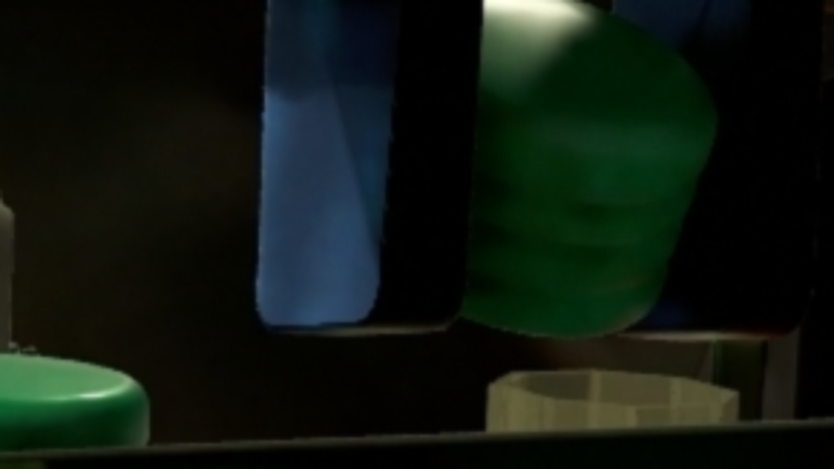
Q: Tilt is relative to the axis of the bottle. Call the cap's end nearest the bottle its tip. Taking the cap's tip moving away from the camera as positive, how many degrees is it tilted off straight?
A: 21°
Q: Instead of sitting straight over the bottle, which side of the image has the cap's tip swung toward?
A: Left
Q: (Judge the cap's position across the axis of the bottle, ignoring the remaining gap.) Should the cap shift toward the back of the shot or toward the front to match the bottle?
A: Toward the back
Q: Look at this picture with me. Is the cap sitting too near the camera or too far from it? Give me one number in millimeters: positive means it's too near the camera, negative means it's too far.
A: +9 mm
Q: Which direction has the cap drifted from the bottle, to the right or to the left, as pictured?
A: It has drifted to the left.
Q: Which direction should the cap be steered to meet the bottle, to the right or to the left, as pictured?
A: It should be steered to the right.
